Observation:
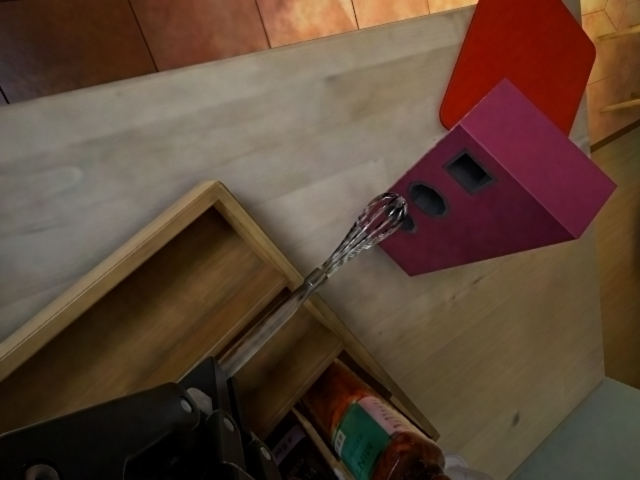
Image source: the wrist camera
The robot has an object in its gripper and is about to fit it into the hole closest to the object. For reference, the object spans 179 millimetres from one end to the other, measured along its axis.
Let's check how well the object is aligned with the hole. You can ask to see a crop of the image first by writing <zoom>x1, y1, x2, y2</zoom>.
<zoom>310, 130, 490, 310</zoom>
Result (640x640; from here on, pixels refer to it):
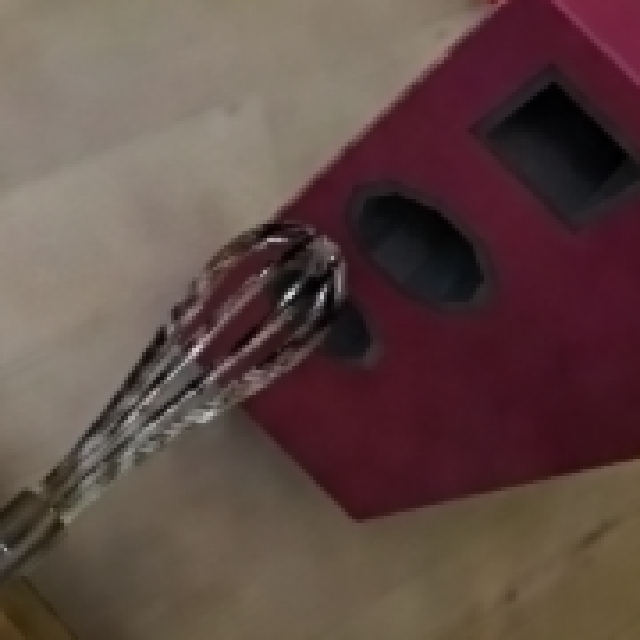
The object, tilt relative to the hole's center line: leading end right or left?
right
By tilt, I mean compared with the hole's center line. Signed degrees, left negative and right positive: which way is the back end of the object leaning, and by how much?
-1.6°
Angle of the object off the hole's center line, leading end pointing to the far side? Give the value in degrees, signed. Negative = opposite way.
-0.9
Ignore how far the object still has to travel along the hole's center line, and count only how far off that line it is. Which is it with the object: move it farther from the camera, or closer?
Move it farther from the camera, 7.7 mm.
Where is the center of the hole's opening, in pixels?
(418, 249)
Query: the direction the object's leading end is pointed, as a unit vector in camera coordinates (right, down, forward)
[0.71, -0.66, 0.24]
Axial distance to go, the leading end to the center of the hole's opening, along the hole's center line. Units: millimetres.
13.7 mm
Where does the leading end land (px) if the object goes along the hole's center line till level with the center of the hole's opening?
(385, 181)
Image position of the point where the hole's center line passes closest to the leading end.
(360, 310)
